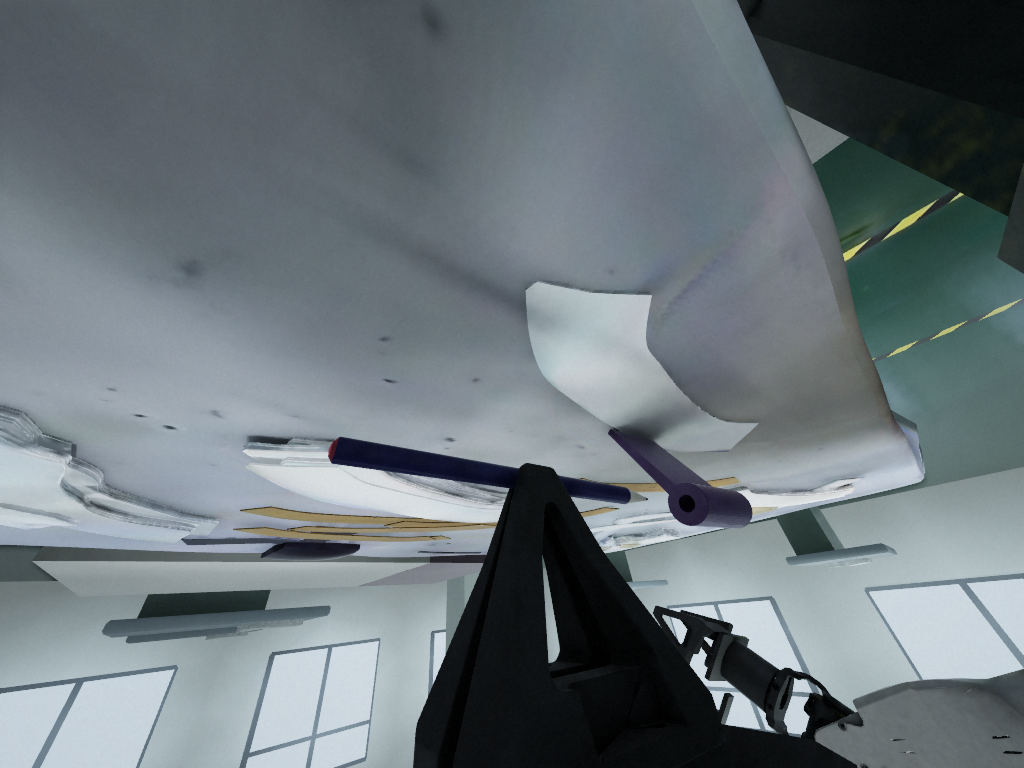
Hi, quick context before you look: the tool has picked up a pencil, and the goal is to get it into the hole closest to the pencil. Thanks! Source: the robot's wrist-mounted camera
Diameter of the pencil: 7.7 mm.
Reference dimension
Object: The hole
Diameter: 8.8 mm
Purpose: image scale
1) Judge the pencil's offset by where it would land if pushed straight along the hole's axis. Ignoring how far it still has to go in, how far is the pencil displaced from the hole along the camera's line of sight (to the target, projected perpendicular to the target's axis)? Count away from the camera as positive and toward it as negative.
+2.3 mm

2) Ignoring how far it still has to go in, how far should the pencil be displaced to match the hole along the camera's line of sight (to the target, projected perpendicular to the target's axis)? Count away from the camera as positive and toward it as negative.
-2.3 mm
